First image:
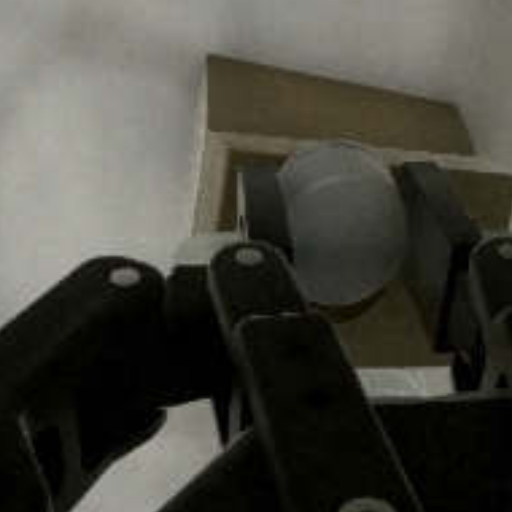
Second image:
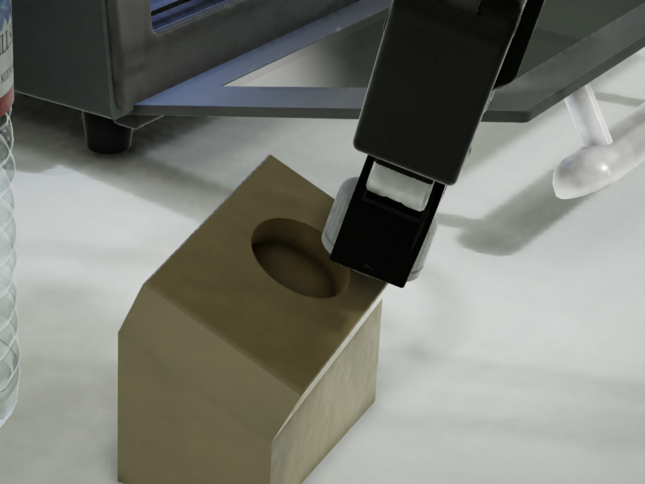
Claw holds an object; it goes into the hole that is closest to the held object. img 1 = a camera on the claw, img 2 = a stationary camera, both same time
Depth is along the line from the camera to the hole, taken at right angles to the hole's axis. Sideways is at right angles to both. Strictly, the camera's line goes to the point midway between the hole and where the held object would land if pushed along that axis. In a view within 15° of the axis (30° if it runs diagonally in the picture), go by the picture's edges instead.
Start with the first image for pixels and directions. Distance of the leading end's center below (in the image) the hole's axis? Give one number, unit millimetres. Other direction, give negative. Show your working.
Leading end at [331, 205], hole at [341, 262]
Gap along the axis ≈ 8.6 mm
Pushed straight in, it lands at [317, 194]
Its miss has a component of 70.3 px toward the top of the picture
Scale that way ≈ 4.3 px/mm
Offset = 70.3 / 4.3 = 16.3 mm
Answer: -16.3
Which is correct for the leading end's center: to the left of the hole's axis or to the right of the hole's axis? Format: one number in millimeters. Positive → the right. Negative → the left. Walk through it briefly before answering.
Leading end at [331, 205], hole at [341, 262]
Gap along the axis ≈ 8.6 mm
Pushed straight in, it lands at [317, 194]
Its miss has a component of 26.7 px to the left
Scale that way ≈ 4.22 px/mm
Offset = 26.7 / 4.22 = 6.3 mm
Answer: -6.3
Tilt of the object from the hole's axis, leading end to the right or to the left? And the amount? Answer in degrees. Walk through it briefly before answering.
Leading end at [331, 205]
10 mm back along its center line: [338, 226]
If it were straight, that would be at [349, 218]
The difference has a component of 10.3 px to the left
At about 4.69 px/mm, that's 10.3 / 4.69 = 2.2 mm
Its rear end leans asin(2.2 / 10) = 13° that way, so its leading end points to the right
Answer: right, 13 degrees
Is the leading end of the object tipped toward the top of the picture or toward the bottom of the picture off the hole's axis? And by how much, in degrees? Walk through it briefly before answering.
Leading end at [331, 205]
10 mm back along its center line: [338, 226]
If it were straight, that would be at [349, 218]
The difference has a component of 7.6 px toward the bottom of the picture
At about 4.82 px/mm, that's 7.6 / 4.82 = 1.6 mm
Its rear end leans asin(1.6 / 10) = 9° that way, so its leading end points toward the top of the picture
Answer: up, 9 degrees
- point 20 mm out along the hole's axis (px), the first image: [376, 294]
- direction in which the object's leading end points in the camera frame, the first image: [0.02, -0.32, 0.95]
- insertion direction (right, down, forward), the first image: [-0.20, -0.16, 0.97]
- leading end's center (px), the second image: [371, 253]
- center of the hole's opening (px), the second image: [301, 257]
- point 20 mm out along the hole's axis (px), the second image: [329, 209]
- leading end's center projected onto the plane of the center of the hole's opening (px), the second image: [358, 273]
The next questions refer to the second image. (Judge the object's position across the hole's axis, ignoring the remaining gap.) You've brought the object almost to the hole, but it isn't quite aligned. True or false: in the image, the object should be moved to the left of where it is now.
True
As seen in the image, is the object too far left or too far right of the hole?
Too far right
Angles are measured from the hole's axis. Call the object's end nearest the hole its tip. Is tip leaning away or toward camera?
toward
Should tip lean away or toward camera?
away
